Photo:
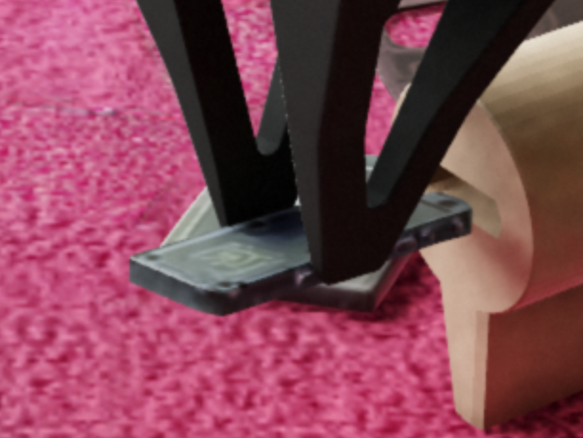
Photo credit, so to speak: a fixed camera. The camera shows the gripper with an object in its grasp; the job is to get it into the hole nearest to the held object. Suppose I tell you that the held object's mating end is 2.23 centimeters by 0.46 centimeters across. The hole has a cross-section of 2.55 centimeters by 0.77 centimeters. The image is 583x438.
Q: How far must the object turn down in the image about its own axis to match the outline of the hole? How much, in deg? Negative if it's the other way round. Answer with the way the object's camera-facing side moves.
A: 2
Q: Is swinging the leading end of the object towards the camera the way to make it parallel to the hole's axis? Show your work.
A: If it were straight, the object would be seen about 60° from end-on
It's seen about 46° from end-on
Its rear end leans 60 - 46 = 14° towards the camera, so its leading end points away from the camera
So: Yes
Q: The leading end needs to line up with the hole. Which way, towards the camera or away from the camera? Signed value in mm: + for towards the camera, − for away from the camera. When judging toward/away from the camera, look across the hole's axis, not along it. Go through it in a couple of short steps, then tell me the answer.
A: Leading end at (439, 201), hole at (459, 196)
Gap along the axis ≈ 4.2 mm
Pushed straight in, it lands at (458, 194)
Its miss has a component of 0.8 px away from the camera
Scale that way ≈ 2.77 px/mm
Offset = 0.8 / 2.77 = 0.3 mm
So: 0.3
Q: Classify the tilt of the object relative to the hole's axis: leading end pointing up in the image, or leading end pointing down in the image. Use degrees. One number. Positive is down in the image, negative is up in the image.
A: 1
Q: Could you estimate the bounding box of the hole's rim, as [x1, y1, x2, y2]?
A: [419, 152, 501, 238]
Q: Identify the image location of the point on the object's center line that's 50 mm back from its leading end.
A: (241, 266)
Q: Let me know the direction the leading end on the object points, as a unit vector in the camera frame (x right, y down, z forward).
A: [0.64, -0.22, 0.73]
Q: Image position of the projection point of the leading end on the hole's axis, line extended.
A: (441, 203)
